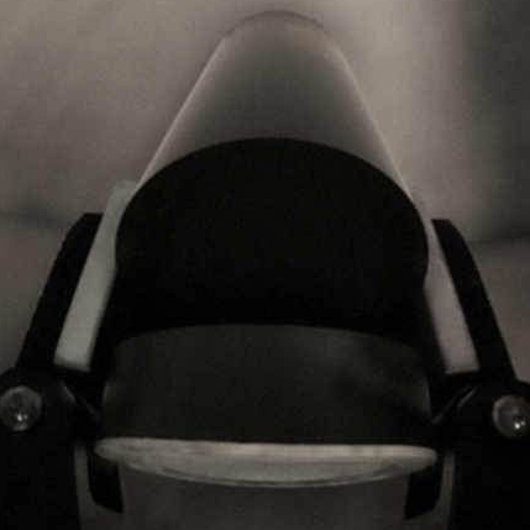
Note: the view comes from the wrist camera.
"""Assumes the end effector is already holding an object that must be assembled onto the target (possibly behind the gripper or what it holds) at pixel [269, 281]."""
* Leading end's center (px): [266, 384]
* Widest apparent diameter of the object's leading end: 311 px
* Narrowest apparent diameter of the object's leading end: 91 px
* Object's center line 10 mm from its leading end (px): [264, 455]
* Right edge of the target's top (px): [425, 281]
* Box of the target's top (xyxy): [117, 137, 427, 373]
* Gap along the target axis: 7.4 mm
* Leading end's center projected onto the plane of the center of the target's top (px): [268, 344]
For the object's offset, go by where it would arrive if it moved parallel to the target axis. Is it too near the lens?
No
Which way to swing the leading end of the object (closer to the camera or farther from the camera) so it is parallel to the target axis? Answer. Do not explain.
Farther
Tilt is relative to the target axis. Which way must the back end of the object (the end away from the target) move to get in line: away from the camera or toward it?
Toward it
